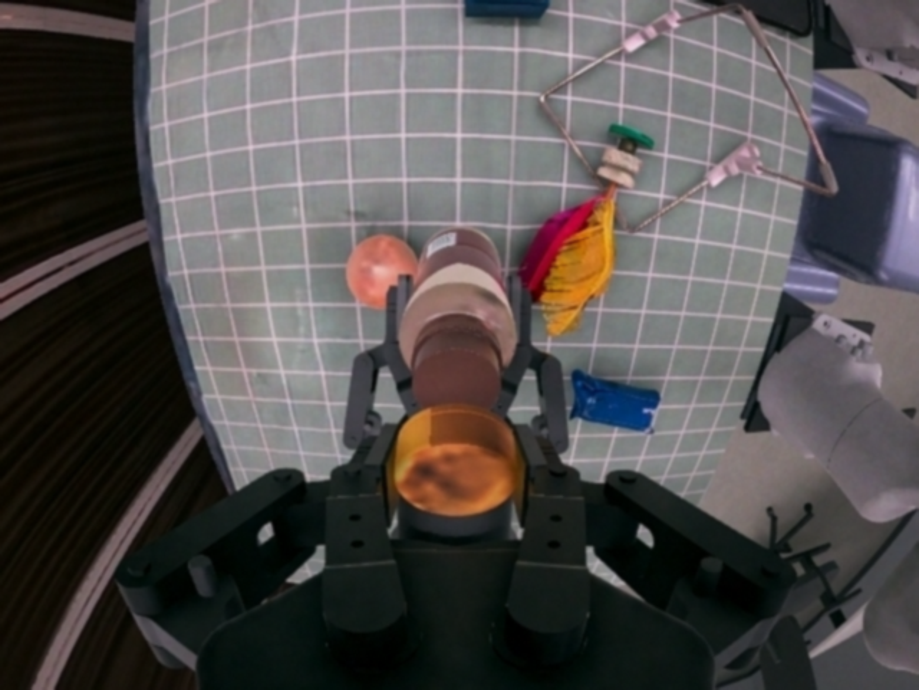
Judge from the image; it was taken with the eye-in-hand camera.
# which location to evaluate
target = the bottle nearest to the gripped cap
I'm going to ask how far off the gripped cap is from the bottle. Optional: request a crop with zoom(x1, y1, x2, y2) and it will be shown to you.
zoom(370, 330, 600, 560)
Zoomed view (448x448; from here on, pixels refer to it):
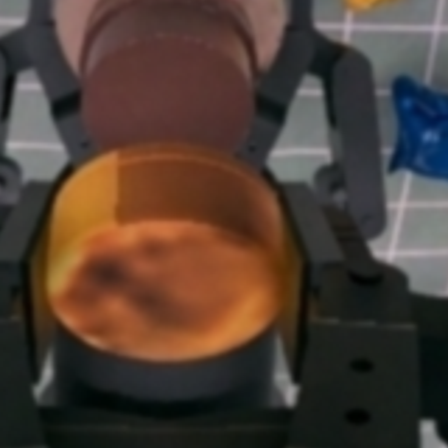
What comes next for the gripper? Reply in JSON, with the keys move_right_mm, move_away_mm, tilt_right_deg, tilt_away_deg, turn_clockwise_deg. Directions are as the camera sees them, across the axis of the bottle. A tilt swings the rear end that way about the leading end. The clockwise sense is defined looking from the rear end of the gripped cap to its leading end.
{"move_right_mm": -0.2, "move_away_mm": -5.7, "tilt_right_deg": -1, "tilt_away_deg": -7, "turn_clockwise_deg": 0}
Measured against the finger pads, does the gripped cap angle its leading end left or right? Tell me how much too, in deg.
0°
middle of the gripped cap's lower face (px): (166, 225)
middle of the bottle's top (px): (167, 111)
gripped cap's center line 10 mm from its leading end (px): (166, 270)
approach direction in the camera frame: [0.00, -0.46, 0.89]
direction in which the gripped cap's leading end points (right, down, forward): [-0.01, -0.56, 0.83]
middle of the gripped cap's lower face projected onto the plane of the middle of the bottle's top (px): (167, 135)
